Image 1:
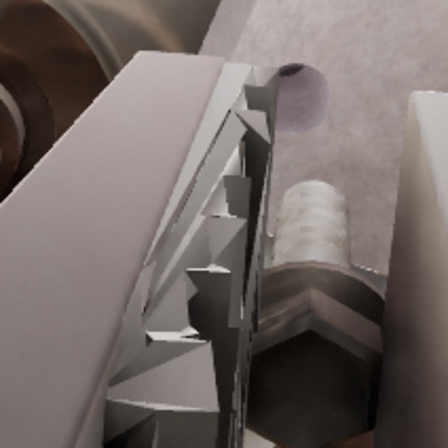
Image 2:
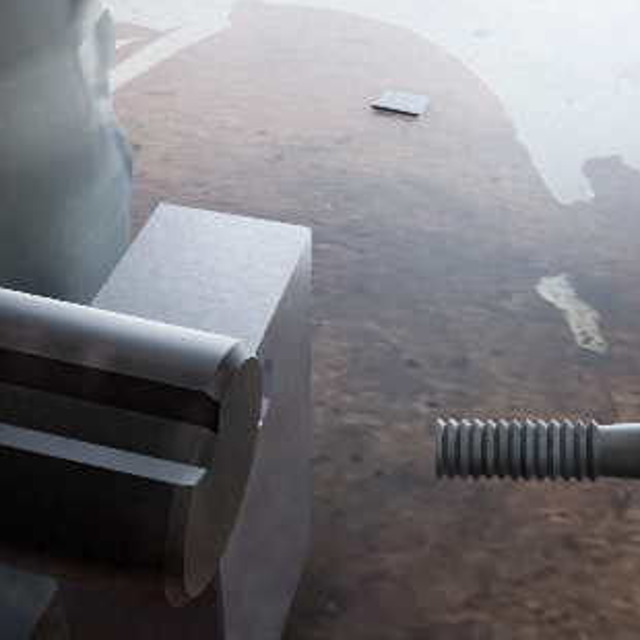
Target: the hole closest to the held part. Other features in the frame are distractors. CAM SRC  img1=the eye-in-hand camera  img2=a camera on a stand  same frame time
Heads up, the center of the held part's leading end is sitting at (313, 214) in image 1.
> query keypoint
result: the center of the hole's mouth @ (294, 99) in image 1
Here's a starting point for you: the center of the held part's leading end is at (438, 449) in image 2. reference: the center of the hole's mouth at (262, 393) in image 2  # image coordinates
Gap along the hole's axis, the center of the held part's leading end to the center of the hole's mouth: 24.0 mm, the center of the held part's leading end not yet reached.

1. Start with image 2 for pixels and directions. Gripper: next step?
Swing the held part's tail end 10 degrees down in the image and 4 degrees farther from the camera, pivoting on its leading end. Shift the held part 3 mm up in the image and 1 mm farther from the camera. Then guide it straight in.
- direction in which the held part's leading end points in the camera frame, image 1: [0.02, -0.40, 0.92]
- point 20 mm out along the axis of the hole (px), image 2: (412, 421)
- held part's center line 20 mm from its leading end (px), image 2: (599, 451)
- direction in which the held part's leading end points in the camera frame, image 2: [-0.99, 0.02, 0.15]
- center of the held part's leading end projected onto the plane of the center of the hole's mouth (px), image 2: (256, 415)
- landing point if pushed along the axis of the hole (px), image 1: (292, 122)

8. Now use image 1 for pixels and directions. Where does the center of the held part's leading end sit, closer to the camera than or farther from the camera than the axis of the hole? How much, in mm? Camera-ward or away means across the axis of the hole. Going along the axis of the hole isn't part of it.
farther, 3 mm

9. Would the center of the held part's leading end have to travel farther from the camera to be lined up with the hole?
no
